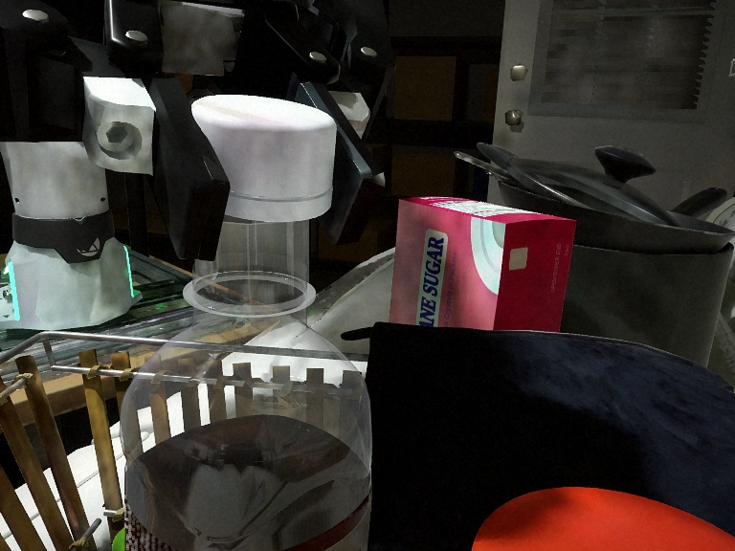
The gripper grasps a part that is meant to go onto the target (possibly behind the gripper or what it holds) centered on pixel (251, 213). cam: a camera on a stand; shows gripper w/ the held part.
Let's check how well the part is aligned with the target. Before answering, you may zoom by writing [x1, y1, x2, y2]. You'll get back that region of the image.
[140, 60, 410, 330]
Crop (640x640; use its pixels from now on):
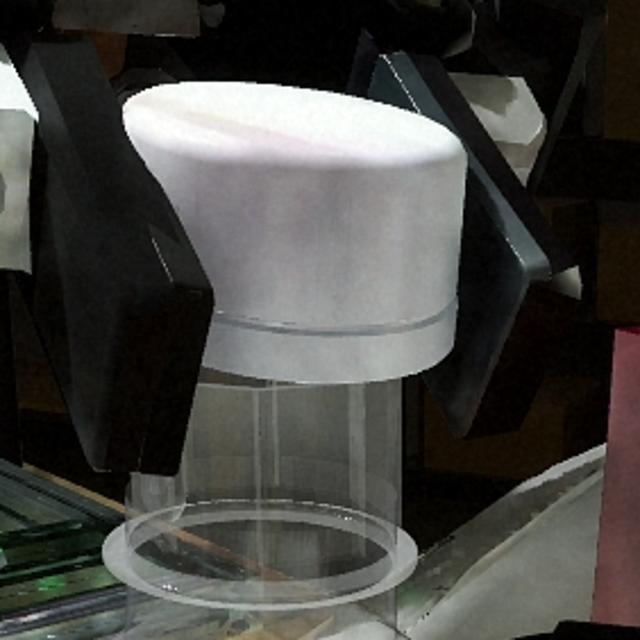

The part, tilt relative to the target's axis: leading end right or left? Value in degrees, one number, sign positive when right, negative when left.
-5

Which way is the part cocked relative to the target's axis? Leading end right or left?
Left

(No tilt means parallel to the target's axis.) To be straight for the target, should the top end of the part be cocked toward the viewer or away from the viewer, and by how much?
Away from the viewer, 11°

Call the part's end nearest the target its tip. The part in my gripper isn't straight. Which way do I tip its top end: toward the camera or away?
Away from the camera.

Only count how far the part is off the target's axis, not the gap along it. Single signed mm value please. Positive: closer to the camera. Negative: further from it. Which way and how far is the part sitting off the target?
2.8

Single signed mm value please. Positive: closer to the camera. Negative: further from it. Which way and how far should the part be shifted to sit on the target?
-2.8
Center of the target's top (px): (264, 363)
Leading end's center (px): (287, 322)
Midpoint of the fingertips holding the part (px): (352, 392)
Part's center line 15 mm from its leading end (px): (298, 166)
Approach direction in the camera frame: [-0.03, 0.96, 0.28]
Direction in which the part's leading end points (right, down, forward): [-0.15, 0.89, 0.44]
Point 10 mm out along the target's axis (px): (261, 260)
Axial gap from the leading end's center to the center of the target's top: 4.5 mm
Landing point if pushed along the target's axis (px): (288, 368)
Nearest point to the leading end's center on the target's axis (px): (262, 318)
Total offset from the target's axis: 3.6 mm
